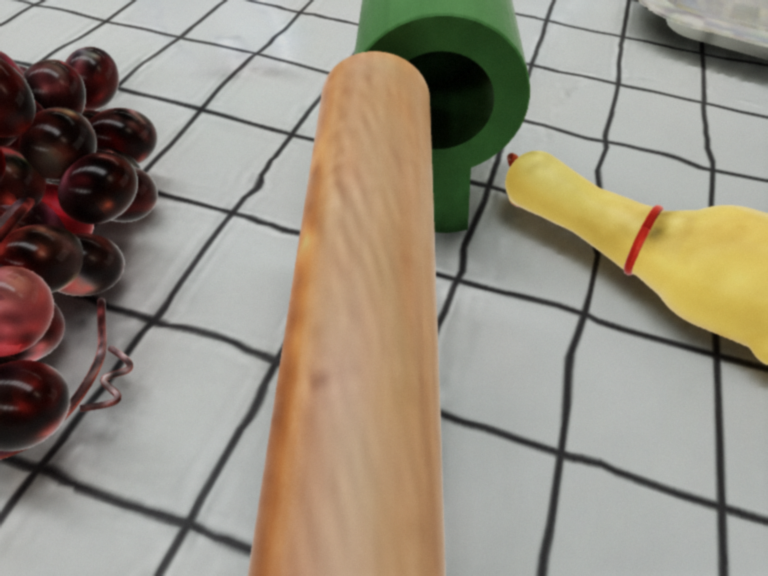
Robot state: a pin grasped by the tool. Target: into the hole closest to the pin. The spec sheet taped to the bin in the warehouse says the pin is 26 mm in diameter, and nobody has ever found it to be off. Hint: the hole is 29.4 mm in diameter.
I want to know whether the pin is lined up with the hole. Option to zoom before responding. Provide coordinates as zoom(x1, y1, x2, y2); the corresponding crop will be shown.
zoom(100, 0, 570, 470)
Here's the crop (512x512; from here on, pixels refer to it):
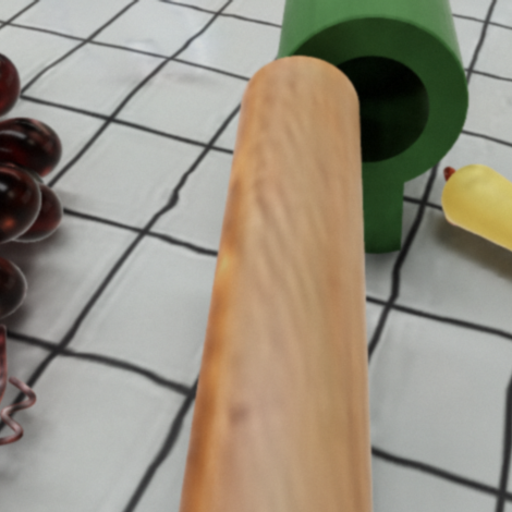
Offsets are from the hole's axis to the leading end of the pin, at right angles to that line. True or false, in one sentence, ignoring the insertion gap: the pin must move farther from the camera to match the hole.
True, it must move farther from the camera.
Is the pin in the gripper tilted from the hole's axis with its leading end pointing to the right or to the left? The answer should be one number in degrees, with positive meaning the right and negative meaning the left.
-1
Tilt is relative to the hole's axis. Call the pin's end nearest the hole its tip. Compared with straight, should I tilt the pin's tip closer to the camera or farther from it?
Farther from the camera.
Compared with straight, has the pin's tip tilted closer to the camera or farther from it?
Closer to the camera.
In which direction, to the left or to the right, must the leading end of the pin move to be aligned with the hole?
right
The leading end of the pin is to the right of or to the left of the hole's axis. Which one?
left
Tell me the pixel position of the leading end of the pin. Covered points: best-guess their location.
[300, 107]
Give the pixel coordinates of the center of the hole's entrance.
[368, 112]
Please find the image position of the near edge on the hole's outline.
[372, 55]
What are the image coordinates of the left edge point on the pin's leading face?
[241, 107]
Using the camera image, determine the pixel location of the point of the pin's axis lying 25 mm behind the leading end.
[296, 180]
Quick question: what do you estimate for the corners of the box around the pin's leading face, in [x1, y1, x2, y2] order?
[241, 53, 358, 155]
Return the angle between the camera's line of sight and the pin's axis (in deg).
33
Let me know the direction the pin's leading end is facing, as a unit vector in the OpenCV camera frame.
[0.03, -0.77, 0.64]
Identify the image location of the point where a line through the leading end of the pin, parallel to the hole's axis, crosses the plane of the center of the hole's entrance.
[303, 75]
